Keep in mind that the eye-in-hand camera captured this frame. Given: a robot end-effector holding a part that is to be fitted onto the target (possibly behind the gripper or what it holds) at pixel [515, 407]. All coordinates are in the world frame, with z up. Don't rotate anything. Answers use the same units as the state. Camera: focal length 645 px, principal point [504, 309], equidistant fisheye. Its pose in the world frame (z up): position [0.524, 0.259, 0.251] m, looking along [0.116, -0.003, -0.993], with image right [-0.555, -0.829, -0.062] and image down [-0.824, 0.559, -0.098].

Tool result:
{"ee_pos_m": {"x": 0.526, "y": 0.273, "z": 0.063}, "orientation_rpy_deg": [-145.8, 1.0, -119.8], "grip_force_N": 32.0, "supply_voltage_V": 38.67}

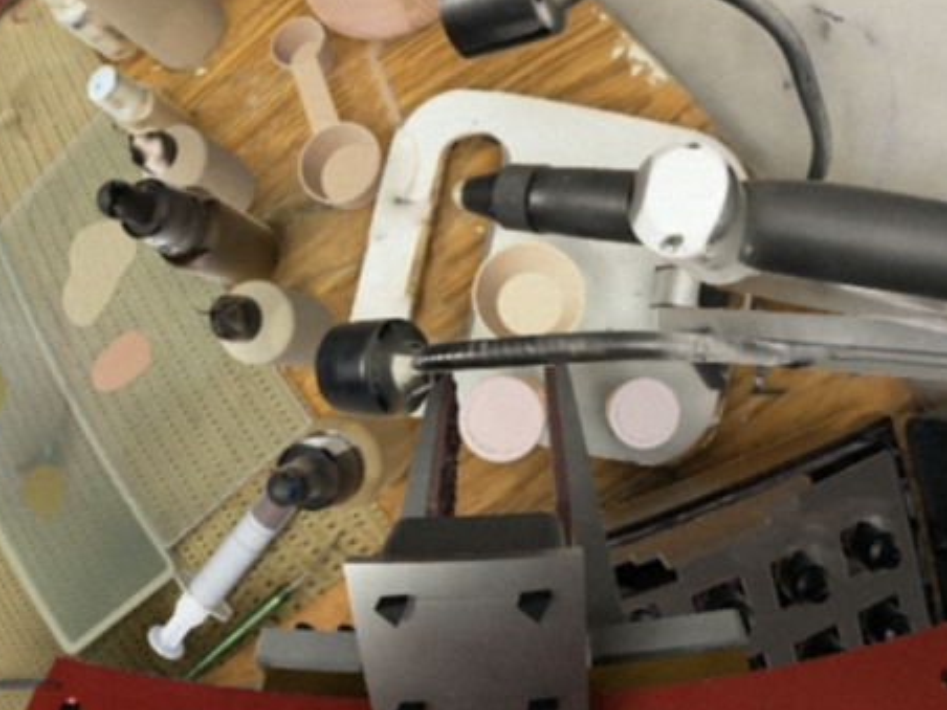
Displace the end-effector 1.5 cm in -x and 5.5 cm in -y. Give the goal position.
{"x": 0.511, "y": 0.218, "z": 0.063}
